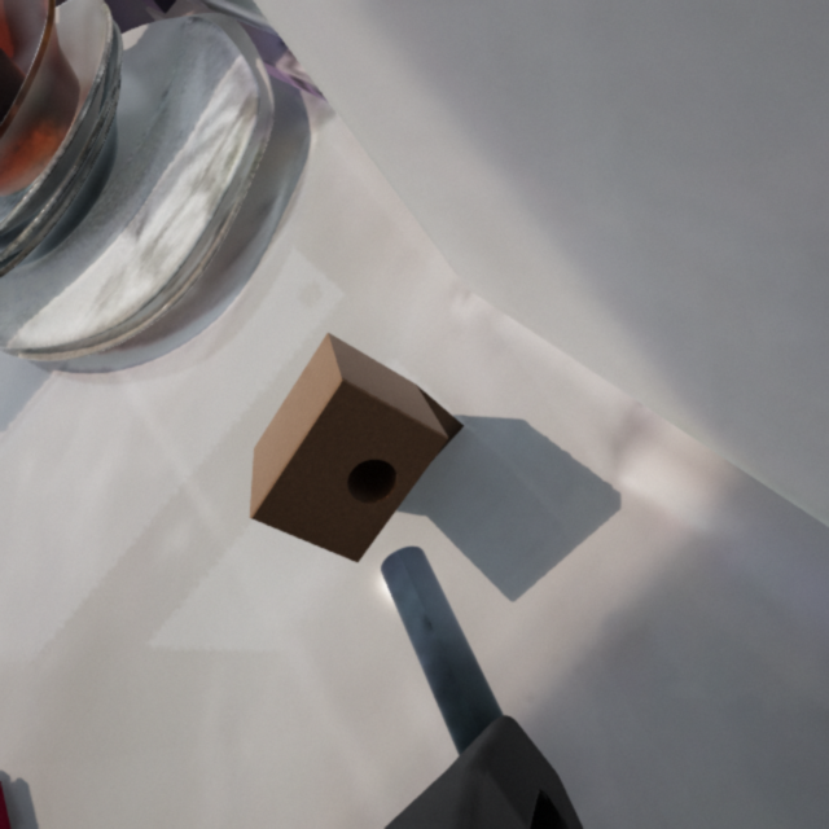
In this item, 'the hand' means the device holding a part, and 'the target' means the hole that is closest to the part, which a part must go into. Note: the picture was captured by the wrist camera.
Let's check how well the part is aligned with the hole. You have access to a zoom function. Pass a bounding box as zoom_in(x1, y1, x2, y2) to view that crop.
zoom_in(240, 420, 630, 810)
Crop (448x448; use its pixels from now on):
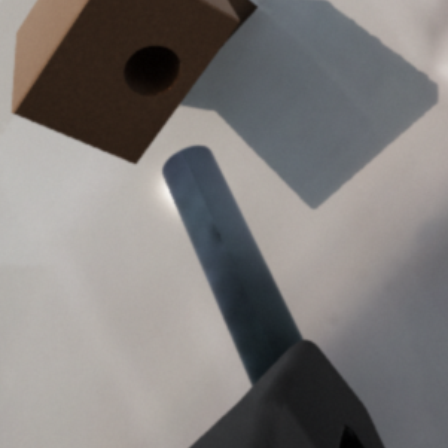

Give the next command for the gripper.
Swing the part's tail end 7 deg left and 25 deg closer to the camera, pivoting on its leading end. Move the part 1.0 mm left and 9.1 mm closer to the camera. Then slide it straight in.

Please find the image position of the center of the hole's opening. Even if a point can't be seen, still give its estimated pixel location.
(152, 71)

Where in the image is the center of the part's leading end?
(185, 158)

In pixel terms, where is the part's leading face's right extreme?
(209, 147)

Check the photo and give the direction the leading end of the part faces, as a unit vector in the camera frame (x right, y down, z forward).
[-0.40, -0.70, 0.60]

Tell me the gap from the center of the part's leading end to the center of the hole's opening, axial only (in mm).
18.6 mm

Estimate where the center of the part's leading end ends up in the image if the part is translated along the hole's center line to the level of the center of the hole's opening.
(168, 104)
